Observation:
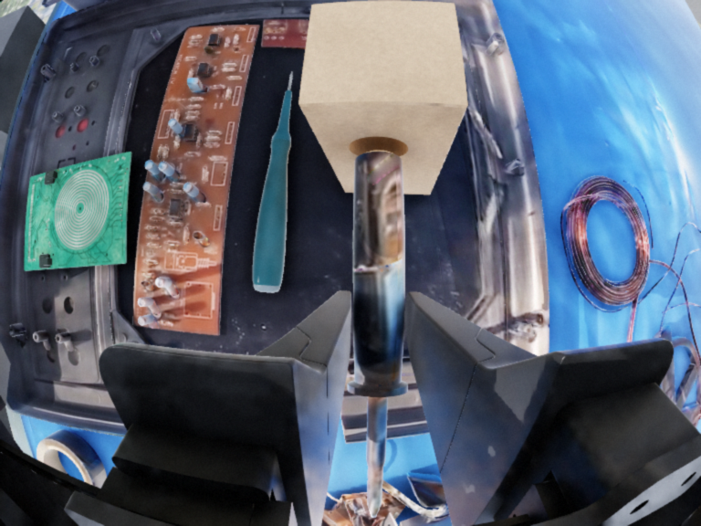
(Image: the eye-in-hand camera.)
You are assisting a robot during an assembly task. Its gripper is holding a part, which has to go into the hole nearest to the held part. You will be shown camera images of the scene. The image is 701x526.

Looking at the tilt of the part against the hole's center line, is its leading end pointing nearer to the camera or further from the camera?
Further

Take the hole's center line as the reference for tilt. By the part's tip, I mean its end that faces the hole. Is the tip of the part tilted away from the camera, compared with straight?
Yes

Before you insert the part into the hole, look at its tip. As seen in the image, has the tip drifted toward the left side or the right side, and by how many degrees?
The left side, 2 degrees

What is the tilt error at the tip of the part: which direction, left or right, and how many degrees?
Left, 2°

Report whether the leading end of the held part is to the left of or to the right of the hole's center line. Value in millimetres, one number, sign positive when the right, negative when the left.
0.0
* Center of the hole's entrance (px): [378, 148]
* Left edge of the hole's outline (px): [348, 148]
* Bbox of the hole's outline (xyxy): [348, 136, 408, 159]
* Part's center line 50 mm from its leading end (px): [379, 298]
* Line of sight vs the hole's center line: 68°
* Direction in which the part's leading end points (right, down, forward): [0.01, -0.99, 0.16]
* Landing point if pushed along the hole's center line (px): [378, 149]
